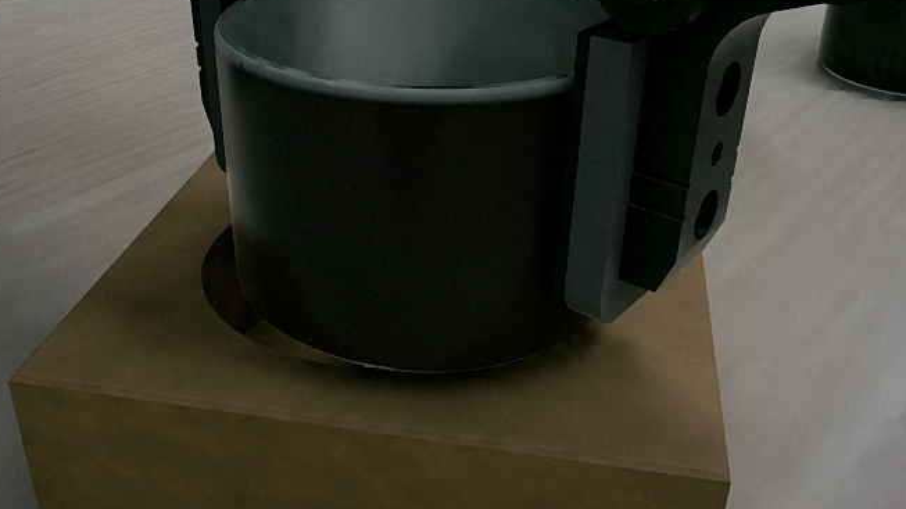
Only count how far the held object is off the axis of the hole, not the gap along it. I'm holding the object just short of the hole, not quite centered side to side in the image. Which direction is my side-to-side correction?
Leftward.
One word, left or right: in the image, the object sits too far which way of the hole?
right
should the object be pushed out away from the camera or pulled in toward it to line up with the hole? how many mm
pushed out away from the camera, 9 mm
